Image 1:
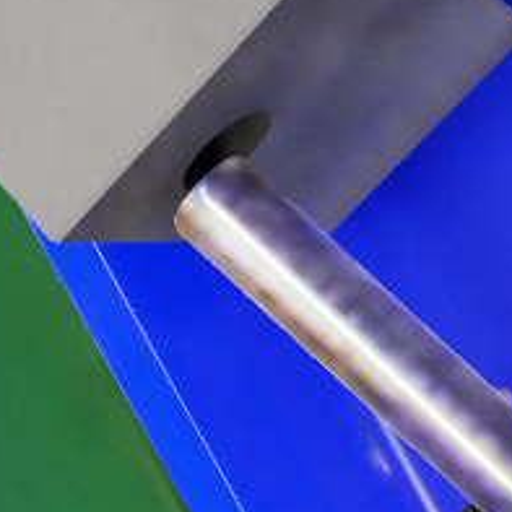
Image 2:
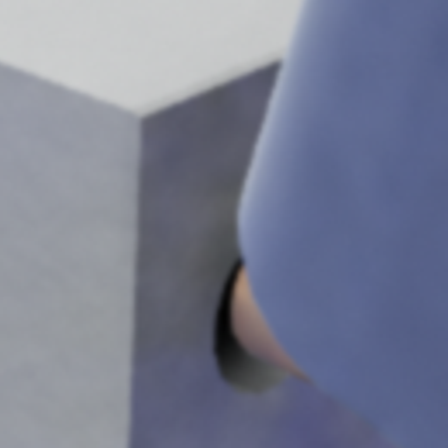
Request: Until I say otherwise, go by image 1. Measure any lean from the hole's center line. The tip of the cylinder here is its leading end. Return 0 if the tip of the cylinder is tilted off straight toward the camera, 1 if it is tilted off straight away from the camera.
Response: 0

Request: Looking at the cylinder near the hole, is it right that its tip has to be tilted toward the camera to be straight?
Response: No

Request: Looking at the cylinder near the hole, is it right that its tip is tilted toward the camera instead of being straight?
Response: Yes

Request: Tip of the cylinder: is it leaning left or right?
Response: Left.

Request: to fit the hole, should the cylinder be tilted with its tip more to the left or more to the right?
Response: right

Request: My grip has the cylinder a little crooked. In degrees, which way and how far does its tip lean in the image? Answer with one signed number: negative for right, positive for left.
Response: 5.4°

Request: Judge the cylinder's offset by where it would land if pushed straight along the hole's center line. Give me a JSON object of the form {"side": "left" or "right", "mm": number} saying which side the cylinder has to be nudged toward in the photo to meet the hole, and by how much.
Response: {"side": "right", "mm": 5}

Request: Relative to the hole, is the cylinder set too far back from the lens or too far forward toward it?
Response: Too far forward toward the lens, 3 mm.

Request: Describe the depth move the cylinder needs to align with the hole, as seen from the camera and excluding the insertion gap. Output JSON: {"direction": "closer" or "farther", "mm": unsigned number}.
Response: {"direction": "farther", "mm": 3}

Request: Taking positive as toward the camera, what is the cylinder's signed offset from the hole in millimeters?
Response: +3 mm
